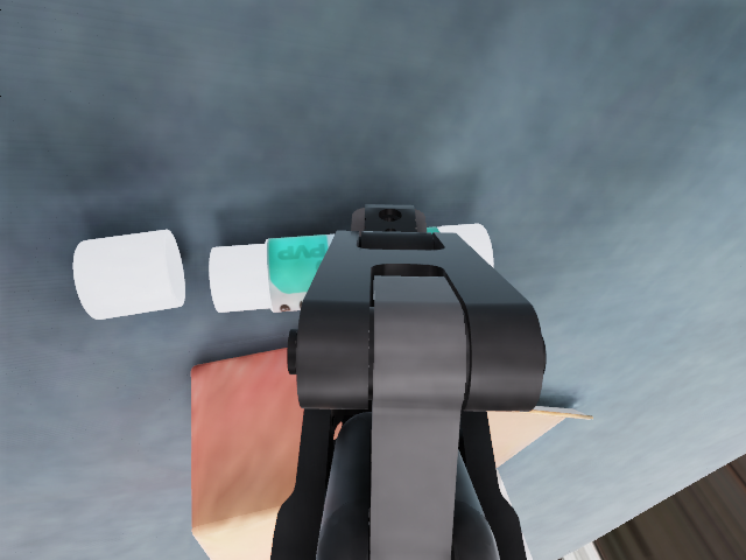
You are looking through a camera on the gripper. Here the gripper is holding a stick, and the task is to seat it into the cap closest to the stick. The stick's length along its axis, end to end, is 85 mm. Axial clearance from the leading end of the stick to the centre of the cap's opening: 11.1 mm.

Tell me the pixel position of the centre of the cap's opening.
(175, 268)
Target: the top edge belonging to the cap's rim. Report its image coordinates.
(169, 234)
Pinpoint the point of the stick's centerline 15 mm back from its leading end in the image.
(265, 276)
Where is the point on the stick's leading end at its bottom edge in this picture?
(219, 312)
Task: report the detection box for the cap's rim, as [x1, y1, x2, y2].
[165, 234, 184, 301]
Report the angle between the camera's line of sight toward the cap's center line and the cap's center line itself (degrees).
79
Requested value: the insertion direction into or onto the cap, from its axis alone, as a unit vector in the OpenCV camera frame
[-0.97, 0.16, -0.17]
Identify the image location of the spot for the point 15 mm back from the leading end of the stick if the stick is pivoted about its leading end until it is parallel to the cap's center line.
(265, 272)
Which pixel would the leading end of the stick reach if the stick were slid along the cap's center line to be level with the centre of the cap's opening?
(179, 285)
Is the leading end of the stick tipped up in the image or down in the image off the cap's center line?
up
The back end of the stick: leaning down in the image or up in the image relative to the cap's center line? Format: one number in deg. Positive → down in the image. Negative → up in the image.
4
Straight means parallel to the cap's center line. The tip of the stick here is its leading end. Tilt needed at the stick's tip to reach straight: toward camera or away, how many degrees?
Toward, 4°
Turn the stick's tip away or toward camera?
toward
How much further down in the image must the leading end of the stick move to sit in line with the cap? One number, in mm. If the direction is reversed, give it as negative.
-5
